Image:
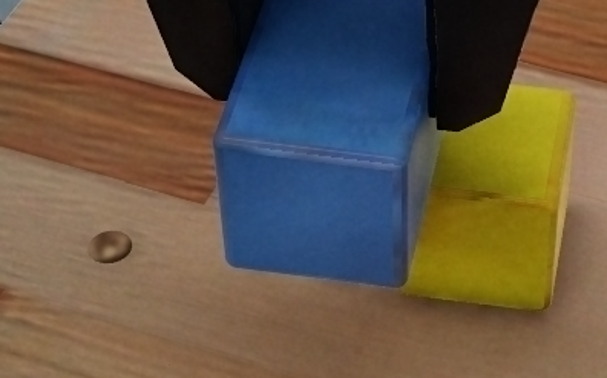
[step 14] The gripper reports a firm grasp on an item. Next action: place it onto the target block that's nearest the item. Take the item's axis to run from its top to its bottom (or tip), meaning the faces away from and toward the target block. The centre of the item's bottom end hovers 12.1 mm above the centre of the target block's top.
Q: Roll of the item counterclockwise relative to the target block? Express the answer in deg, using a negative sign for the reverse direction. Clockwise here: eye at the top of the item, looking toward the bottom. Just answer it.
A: 0
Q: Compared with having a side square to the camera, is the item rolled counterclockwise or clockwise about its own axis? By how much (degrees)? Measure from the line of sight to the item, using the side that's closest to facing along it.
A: clockwise, 13°
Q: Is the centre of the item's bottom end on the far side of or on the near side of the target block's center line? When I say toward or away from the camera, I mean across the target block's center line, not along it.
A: near side
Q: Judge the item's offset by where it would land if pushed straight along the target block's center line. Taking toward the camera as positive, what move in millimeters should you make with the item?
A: -15.0 mm
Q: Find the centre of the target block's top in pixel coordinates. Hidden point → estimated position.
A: (486, 135)
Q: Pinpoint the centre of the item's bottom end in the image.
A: (352, 148)
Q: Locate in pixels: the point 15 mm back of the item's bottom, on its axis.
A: (350, 83)
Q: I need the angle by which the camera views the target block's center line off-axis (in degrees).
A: 46°
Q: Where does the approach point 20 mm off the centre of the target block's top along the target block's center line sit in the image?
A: (488, 52)
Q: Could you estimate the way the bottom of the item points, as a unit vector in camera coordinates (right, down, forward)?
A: [-0.02, 0.71, 0.70]
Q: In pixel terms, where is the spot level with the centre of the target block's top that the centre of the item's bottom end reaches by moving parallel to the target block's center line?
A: (355, 197)
